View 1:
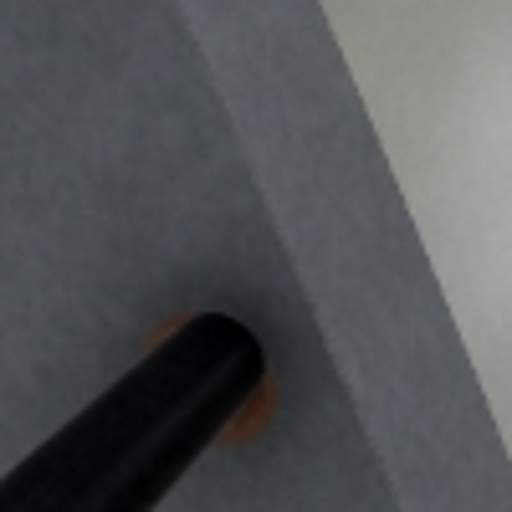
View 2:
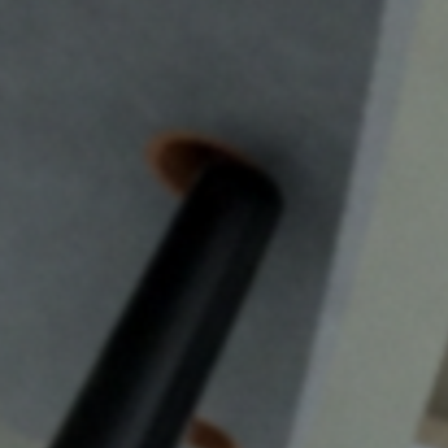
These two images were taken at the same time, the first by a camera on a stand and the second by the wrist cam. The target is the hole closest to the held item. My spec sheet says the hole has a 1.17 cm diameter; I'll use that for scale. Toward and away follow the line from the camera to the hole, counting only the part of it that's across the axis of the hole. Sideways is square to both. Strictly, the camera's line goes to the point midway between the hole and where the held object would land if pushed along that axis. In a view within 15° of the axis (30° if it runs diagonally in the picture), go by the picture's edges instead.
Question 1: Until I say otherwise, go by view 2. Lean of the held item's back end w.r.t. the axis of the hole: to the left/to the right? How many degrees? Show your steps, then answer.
Leading end at (245, 183)
30 mm back along its center line: (121, 435)
If it were straight, that would be at (124, 436)
The difference has a component of 3.9 px to the left
At about 11.15 px/mm, that's 3.9 / 11.15 = 0.3 mm
Its back end leans asin(0.3 / 30) = 1° that way, so its leading end points to the right
=> Left, 1 degree
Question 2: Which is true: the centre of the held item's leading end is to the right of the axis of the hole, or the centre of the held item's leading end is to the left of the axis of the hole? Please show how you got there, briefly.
Leading end at (245, 183), hole at (210, 177)
Gap along the axis ≈ 1.0 mm
Pushed straight in, it lands at (248, 176)
Its miss has a component of 33.3 px to the right
Scale that way ≈ 10.18 px/mm
Offset = 33.3 / 10.18 = 3.3 mm
=> Right
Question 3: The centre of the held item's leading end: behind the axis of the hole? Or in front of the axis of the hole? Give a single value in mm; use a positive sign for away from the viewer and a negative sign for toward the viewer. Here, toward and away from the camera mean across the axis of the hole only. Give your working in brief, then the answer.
View 2: leading end at (245, 183), hole at (210, 177)
View 1: leading end at (225, 351), hole at (209, 380)
Let g be the gap along the axis, d the offset away from view 2's camera, and s the offset to the right in view 2
s ≈ 3.3 mm
In view 2 it looks -1.0 mm out along the axis: 0.85 g + 0.53 d - 0.01 s = -1.0
In view 1 it looks -0.7 mm across the axis (right is positive): 0.78 d + 0.62 s = -0.7
Solving: g = 1.1 mm, d = -3.5 mm
=> -3.5
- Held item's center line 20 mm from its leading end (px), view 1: (115, 461)
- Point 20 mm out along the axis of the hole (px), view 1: (101, 488)
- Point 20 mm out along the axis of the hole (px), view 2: (134, 335)
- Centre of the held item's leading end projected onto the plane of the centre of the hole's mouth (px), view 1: (230, 346)
